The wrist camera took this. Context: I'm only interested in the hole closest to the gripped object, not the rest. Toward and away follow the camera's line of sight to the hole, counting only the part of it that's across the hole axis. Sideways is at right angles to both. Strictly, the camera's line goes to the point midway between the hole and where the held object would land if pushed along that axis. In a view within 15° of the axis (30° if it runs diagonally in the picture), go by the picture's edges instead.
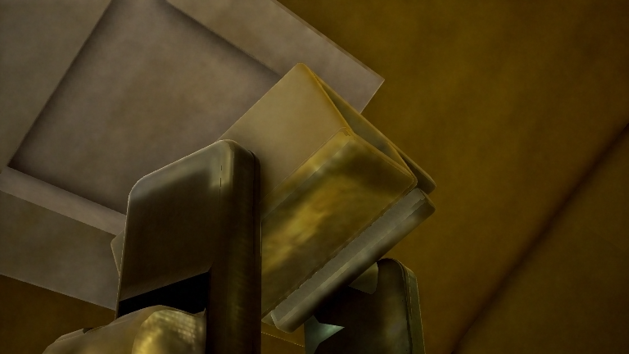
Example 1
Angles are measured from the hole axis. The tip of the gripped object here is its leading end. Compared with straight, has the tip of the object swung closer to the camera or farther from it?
closer
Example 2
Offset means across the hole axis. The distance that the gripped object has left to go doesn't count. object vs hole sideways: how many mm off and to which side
10.5 mm, right
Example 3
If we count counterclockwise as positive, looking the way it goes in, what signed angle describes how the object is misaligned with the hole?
-7°
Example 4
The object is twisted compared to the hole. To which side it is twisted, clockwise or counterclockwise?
Clockwise
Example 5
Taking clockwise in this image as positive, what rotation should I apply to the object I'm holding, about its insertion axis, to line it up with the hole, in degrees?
-7°
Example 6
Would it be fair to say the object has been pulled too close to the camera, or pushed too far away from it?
pushed
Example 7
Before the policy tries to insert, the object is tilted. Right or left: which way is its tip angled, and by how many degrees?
Right, 7 degrees
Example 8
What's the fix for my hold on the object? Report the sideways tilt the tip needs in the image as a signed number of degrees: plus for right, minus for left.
-7°
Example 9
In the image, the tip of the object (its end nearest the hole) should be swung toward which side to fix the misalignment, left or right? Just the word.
left
